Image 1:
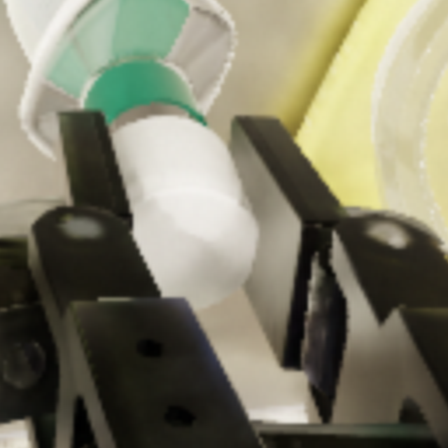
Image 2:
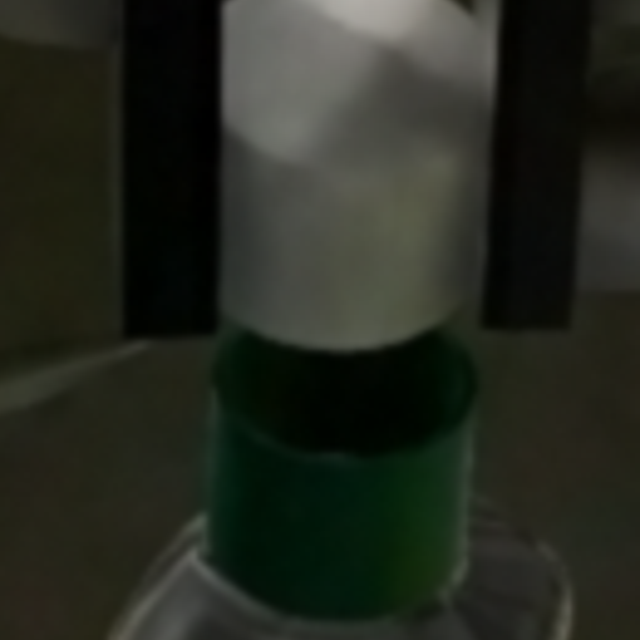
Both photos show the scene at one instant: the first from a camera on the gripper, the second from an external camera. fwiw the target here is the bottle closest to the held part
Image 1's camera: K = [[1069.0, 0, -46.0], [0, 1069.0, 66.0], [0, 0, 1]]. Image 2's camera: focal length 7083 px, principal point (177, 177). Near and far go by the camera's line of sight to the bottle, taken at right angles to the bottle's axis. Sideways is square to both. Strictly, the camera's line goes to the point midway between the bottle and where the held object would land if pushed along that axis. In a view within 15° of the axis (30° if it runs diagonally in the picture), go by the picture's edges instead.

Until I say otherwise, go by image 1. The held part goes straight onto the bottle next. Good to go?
Not yet. Tilt the held part's back end 6° closer to the camera, pivoting on its leading end. Shift the held part 0.5 mm right and 2.3 mm farther from the camera. Then slide it straight on.
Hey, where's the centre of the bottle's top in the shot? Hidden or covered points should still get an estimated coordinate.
(153, 152)
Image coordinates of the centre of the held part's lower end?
(158, 177)
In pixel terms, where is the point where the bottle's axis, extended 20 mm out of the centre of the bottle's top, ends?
(175, 214)
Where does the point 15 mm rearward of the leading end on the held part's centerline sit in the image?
(176, 238)
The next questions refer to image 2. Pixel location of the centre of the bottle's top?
(344, 377)
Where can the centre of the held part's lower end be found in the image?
(332, 240)
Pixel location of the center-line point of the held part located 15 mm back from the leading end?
(344, 101)
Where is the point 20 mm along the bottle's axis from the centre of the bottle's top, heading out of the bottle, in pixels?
(356, 177)
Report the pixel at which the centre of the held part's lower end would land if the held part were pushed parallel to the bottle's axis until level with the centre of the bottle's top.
(325, 361)
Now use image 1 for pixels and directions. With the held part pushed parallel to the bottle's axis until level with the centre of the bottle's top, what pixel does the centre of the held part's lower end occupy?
(146, 142)
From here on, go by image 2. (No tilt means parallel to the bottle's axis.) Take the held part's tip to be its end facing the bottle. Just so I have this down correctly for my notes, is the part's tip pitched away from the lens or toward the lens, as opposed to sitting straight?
Away
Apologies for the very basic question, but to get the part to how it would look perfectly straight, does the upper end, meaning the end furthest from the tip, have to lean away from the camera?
Yes
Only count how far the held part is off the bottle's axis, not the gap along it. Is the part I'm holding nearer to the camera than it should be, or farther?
It's farther than it should be.
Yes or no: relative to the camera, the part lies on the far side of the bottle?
Yes
